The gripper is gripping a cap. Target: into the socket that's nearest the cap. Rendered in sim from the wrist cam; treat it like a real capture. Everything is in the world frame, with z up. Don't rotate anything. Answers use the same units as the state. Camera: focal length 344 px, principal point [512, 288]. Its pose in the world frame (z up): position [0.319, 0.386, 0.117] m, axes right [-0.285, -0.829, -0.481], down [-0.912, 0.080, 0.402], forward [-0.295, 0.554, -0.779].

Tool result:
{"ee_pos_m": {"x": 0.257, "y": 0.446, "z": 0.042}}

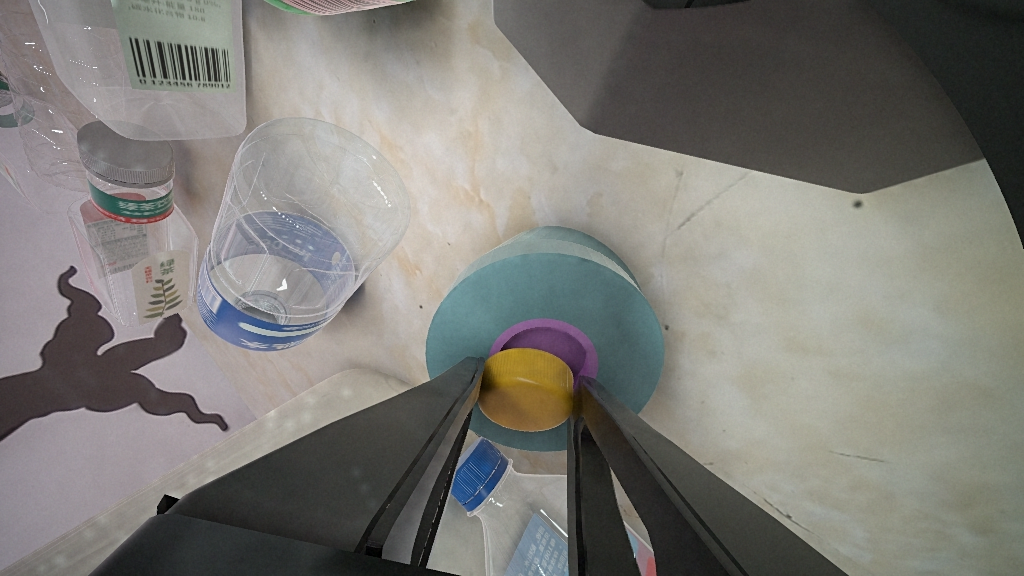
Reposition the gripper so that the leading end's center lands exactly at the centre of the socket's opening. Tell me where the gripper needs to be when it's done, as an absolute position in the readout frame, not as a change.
{"x": 0.257, "y": 0.444, "z": 0.035}
